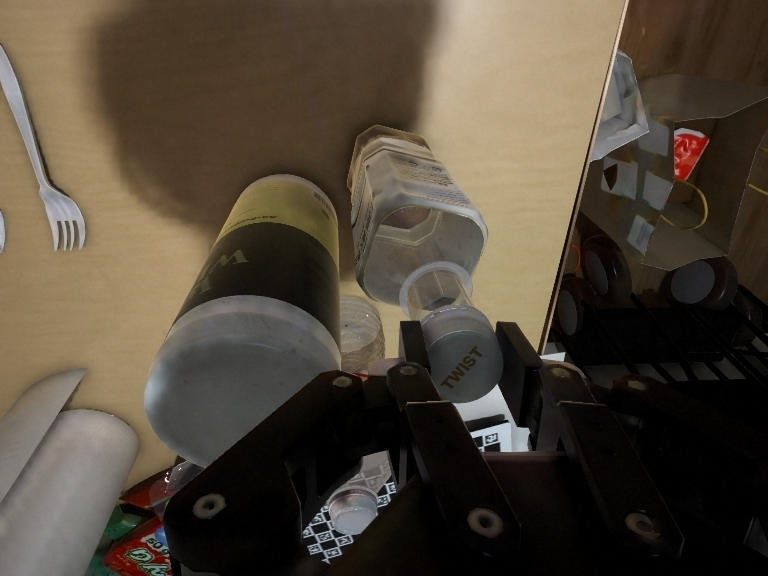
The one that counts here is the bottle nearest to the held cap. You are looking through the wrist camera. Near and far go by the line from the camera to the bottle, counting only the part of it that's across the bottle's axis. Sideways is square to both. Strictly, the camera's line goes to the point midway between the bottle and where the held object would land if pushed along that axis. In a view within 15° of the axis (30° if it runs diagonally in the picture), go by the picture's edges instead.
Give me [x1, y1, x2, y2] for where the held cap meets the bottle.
[380, 270, 540, 430]
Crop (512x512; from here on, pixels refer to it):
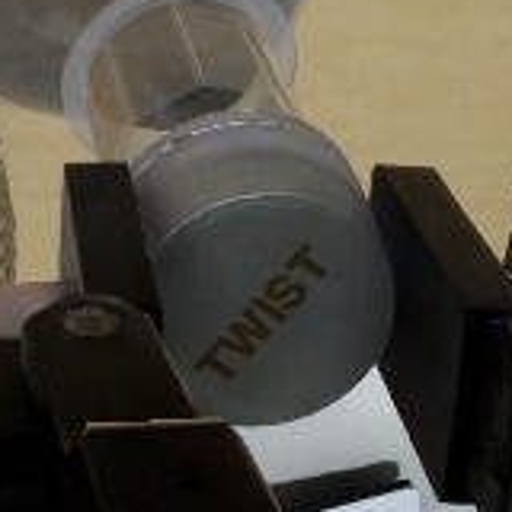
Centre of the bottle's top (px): (211, 163)
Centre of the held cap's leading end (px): (232, 226)
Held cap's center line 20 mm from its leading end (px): (262, 308)
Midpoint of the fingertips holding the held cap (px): (239, 239)
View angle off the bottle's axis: 38°
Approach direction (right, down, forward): [-0.10, -0.52, 0.85]
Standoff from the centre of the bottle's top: 5.9 mm
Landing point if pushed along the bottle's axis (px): (222, 198)
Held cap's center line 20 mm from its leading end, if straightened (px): (274, 338)
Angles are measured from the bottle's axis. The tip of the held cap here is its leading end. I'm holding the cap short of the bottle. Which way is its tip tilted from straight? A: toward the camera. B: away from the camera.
B
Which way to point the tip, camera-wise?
Toward the camera.
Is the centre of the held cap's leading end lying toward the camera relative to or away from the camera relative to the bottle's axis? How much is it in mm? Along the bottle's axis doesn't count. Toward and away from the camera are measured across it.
Away, 5.7 mm
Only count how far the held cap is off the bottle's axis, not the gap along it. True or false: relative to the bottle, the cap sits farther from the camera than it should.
True
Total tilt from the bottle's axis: 13°
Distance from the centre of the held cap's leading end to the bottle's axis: 5.7 mm
